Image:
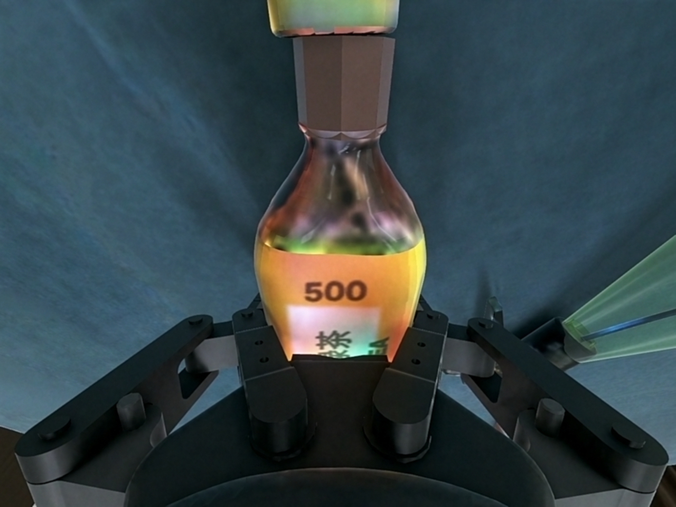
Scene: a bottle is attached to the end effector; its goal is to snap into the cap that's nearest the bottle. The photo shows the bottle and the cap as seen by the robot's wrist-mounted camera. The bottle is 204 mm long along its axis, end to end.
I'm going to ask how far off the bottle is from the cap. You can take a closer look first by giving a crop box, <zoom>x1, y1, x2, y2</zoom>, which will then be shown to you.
<zoom>190, 0, 580, 390</zoom>
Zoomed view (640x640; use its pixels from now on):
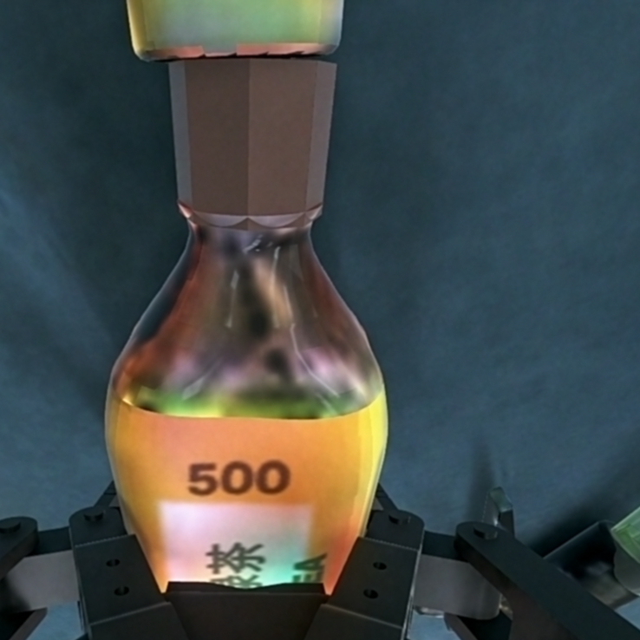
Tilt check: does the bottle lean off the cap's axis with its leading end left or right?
right
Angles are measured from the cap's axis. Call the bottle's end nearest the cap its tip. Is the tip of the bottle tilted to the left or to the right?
The tip is tilted to the right.
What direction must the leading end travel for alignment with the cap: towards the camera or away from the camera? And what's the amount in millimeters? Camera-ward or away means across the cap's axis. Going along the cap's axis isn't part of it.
Can't tell exactly from this view: somewhere between 14 mm towards and 5 mm away. A closer look or another angle would help.
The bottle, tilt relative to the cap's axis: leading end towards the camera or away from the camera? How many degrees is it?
away, 1.1°
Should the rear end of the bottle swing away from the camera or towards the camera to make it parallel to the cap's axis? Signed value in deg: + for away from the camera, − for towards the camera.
1.1
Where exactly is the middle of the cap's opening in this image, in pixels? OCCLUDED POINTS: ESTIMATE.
x=236, y=58
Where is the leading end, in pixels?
x=252, y=63
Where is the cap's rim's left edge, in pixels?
x=148, y=61
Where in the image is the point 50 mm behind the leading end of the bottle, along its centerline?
x=248, y=339
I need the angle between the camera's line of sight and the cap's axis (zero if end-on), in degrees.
88.4°
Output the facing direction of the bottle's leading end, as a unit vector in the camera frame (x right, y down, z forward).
[0.01, -0.81, -0.59]
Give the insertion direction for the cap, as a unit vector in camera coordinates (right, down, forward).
[-0.03, -0.80, -0.60]
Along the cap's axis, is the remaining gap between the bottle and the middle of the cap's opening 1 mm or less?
yes
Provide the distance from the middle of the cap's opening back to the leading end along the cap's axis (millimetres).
1 mm
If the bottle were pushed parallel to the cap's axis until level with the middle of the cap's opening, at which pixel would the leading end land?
x=252, y=57
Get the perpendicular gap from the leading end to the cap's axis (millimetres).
2 mm
